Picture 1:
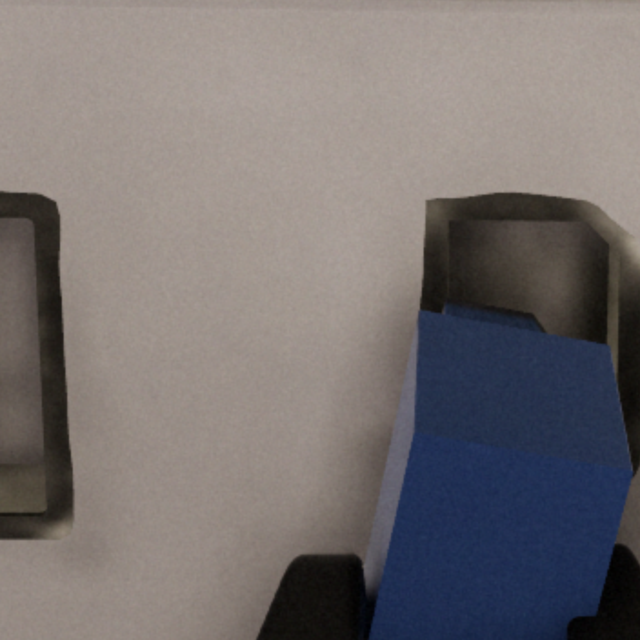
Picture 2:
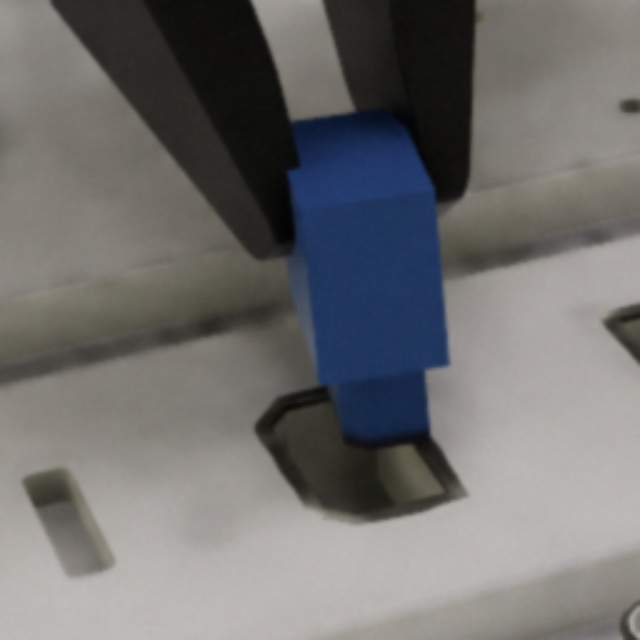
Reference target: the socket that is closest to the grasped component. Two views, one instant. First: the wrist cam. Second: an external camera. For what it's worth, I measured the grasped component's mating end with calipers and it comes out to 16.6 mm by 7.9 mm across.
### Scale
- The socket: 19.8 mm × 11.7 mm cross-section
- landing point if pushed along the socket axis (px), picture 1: [478, 412]
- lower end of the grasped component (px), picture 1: [479, 420]
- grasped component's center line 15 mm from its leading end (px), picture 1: [481, 525]
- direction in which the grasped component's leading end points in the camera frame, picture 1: [-0.09, -0.35, 0.93]
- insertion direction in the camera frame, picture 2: [0.03, 0.82, 0.57]
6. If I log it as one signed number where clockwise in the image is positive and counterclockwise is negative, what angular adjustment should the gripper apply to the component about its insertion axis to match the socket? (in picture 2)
-11°
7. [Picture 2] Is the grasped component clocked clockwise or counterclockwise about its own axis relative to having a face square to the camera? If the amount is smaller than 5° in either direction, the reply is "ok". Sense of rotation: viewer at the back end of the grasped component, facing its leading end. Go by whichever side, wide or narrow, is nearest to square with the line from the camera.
counterclockwise
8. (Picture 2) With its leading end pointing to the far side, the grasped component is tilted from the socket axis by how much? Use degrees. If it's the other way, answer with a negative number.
-6
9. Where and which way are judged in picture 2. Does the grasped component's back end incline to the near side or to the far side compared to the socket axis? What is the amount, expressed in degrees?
6° to the far side
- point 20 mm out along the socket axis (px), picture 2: [343, 269]
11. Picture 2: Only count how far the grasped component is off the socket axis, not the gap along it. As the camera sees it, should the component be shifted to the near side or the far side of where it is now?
the near side
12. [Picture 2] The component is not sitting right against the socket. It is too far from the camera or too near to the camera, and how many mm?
Too far from the camera, by 4.5 mm.
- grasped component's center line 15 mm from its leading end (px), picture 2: [361, 265]
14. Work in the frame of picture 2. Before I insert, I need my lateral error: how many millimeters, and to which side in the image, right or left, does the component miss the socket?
2.3 mm, right
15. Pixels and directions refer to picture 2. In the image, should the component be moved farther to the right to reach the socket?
No
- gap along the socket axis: 1.7 mm
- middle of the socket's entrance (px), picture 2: [353, 450]
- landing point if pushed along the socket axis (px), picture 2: [376, 422]
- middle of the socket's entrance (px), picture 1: [533, 362]
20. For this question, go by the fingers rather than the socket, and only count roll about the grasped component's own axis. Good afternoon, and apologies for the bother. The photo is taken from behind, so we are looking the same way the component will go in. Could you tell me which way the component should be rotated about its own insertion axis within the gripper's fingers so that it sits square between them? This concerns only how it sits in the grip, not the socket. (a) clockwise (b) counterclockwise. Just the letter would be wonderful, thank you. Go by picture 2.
b
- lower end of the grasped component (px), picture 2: [375, 407]
